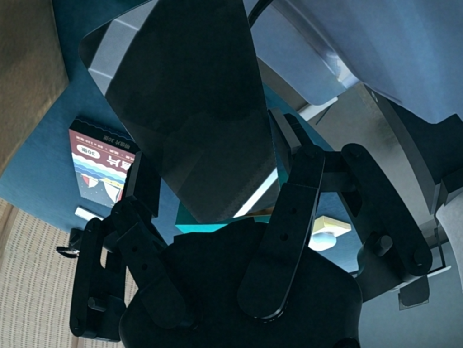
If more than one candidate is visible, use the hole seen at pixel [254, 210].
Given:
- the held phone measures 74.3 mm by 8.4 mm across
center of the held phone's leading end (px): (240, 212)
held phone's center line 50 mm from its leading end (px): (224, 177)
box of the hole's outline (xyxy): [214, 202, 297, 217]
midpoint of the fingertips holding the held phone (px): (208, 138)
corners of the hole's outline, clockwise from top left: (215, 208), (296, 202), (297, 212), (214, 217)
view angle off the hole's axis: 28°
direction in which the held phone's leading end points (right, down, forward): [0.25, 0.62, 0.75]
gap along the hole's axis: 9 mm
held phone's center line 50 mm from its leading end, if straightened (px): (224, 179)
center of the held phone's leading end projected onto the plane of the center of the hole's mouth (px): (242, 216)
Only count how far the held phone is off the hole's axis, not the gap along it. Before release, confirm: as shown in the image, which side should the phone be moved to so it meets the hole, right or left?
Right
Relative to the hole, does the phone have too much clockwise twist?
No.
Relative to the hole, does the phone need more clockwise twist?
Yes.
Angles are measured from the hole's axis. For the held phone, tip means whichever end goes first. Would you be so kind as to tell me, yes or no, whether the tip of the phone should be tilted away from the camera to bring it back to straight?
Yes
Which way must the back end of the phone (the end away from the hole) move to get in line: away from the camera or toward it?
Toward it
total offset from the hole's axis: 12 mm
